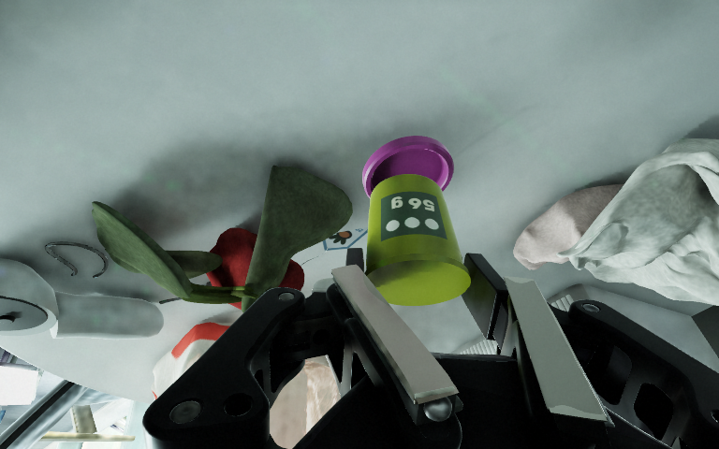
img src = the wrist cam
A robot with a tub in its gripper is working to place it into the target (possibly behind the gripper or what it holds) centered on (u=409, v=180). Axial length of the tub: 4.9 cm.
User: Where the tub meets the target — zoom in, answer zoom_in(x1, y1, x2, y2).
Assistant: zoom_in(290, 80, 500, 290)
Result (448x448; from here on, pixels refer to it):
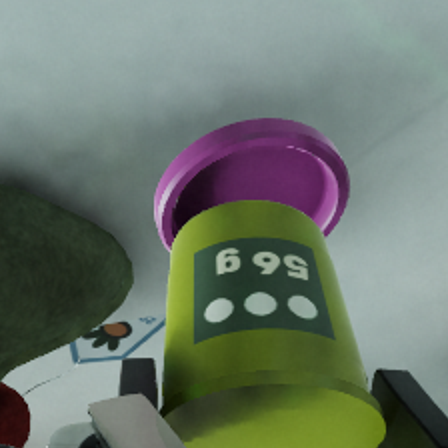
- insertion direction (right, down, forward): [-0.14, -0.77, 0.62]
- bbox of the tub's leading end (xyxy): [170, 197, 325, 294]
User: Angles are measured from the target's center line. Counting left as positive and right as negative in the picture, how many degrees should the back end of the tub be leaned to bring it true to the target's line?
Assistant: -10°
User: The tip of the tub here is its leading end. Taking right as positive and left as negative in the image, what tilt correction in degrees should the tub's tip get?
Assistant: -10°
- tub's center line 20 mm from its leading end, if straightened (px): [266, 314]
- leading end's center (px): [247, 250]
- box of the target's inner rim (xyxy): [172, 147, 335, 268]
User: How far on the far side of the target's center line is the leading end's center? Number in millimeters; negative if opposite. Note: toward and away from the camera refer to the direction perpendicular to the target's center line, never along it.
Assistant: -4
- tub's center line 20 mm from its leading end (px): [251, 319]
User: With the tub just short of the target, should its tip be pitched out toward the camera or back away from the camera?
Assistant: Back away from the camera
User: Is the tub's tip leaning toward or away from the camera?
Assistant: It's leaning toward the camera.
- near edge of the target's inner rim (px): [237, 152]
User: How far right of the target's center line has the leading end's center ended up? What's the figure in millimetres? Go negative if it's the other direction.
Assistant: -4
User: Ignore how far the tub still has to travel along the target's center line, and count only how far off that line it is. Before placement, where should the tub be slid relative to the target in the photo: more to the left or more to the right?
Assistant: It should be slid more to the right.
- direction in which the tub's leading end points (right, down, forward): [0.02, -0.83, 0.56]
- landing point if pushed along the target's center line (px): [235, 208]
